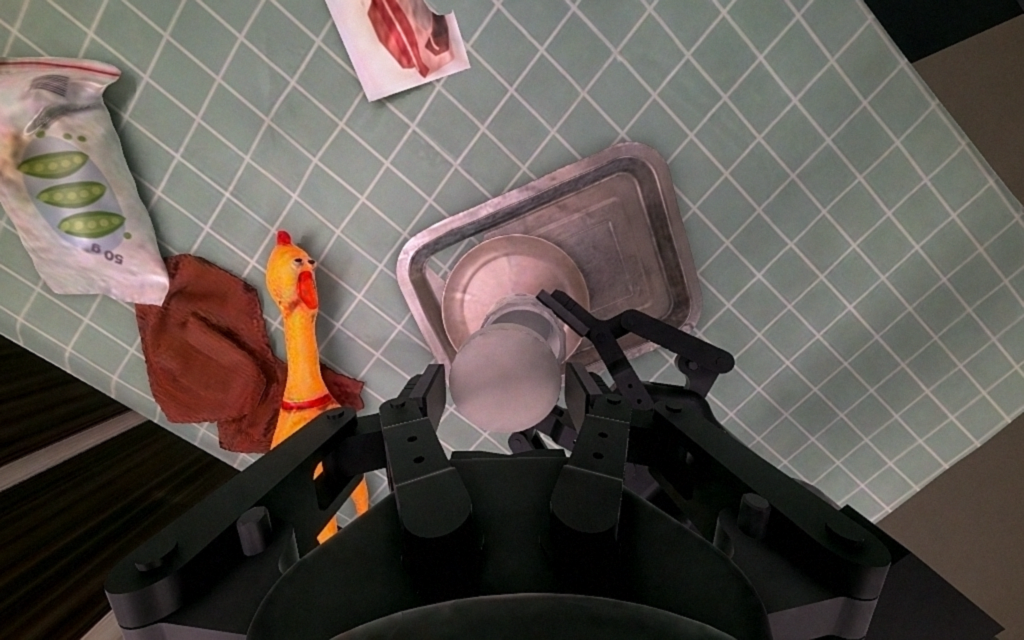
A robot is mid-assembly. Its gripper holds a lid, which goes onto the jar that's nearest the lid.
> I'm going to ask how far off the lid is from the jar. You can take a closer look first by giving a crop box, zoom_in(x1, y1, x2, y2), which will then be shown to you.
zoom_in(400, 240, 620, 460)
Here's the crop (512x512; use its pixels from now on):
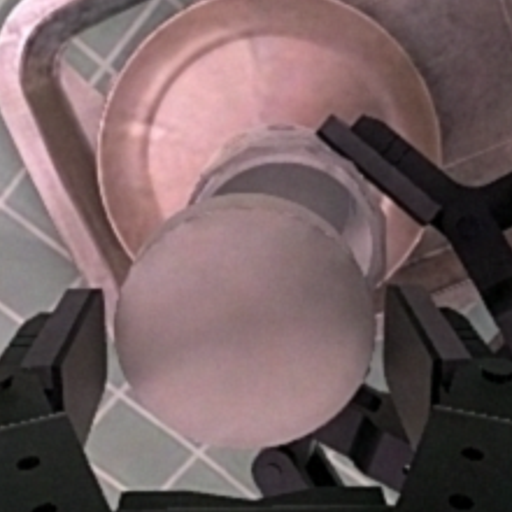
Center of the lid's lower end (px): (253, 316)
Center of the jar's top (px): (282, 249)
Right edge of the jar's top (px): (380, 243)
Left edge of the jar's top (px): (184, 255)
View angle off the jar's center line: 18.8°
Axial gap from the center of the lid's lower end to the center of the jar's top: 15.6 mm
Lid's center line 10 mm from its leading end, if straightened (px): (253, 336)
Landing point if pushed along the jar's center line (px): (253, 289)
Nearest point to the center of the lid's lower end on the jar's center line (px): (285, 273)

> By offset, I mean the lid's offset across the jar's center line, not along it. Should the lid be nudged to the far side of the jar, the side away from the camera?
No

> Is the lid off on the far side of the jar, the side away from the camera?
Yes
